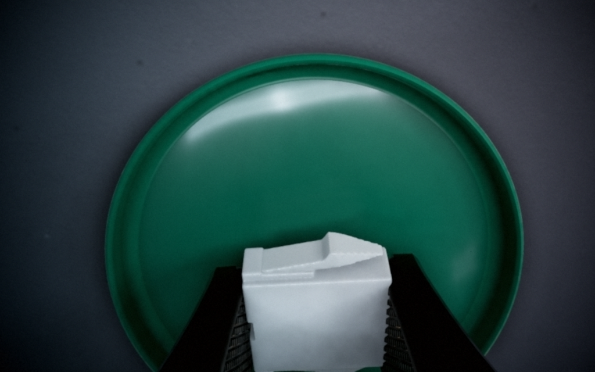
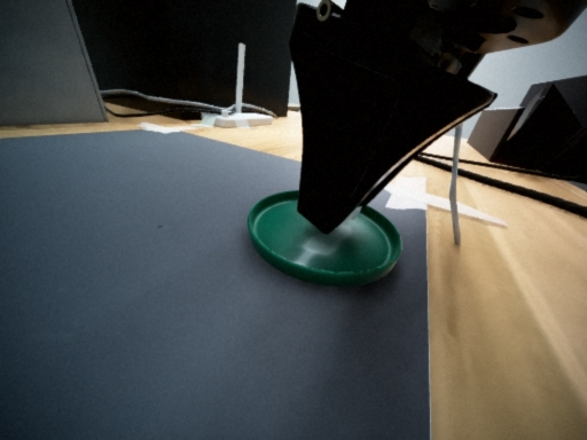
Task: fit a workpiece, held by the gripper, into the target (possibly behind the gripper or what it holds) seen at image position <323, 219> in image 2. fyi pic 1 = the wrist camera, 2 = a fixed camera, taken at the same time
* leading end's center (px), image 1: x=317, y=293
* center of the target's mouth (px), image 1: x=315, y=268
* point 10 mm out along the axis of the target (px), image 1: x=317, y=290
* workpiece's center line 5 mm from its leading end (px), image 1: x=318, y=312
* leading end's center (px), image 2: x=328, y=206
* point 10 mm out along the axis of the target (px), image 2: x=326, y=204
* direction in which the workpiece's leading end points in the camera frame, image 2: [-0.27, 0.73, 0.63]
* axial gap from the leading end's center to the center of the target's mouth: 9 mm
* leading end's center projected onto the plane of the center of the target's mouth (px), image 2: x=325, y=220
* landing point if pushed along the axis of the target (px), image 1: x=315, y=273

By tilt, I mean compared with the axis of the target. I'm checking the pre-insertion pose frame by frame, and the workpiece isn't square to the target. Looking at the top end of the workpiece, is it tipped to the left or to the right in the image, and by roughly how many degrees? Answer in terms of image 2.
To the right, about 12°

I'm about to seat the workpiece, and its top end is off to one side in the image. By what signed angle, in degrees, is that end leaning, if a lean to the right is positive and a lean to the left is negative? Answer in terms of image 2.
12°

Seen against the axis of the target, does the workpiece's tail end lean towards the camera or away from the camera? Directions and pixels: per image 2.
towards

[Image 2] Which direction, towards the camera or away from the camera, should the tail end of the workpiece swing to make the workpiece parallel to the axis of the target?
away
